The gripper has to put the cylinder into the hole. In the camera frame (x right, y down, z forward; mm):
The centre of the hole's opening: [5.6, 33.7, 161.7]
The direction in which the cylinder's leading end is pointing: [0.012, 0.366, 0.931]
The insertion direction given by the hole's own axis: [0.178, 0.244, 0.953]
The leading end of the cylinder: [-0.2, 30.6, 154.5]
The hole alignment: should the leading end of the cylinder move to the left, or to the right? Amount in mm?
4.3 mm right

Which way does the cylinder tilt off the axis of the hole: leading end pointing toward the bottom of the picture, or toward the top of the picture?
Down

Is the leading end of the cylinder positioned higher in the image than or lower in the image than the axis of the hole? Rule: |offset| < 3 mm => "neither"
neither

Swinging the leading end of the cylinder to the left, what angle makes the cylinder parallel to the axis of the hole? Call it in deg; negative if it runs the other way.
-9
